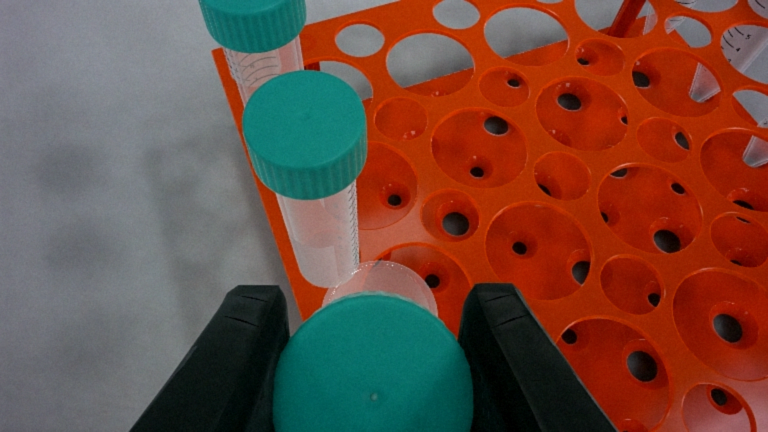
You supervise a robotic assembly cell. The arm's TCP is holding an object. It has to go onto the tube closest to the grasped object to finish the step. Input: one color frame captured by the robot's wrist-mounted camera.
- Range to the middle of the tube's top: 7.8 cm
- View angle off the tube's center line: 17 deg
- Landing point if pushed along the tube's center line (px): (373, 391)
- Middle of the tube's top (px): (379, 314)
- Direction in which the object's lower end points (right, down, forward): [-0.01, 0.12, 0.99]
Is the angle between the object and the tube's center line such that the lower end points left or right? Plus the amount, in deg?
1 deg right
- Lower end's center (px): (373, 380)
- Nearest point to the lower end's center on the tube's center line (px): (380, 296)
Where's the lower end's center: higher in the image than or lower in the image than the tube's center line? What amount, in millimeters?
10.6 mm lower
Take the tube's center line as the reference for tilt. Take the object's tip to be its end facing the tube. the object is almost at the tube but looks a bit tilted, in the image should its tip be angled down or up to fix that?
its tip should be angled down.
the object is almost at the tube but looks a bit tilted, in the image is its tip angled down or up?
its tip is angled up.
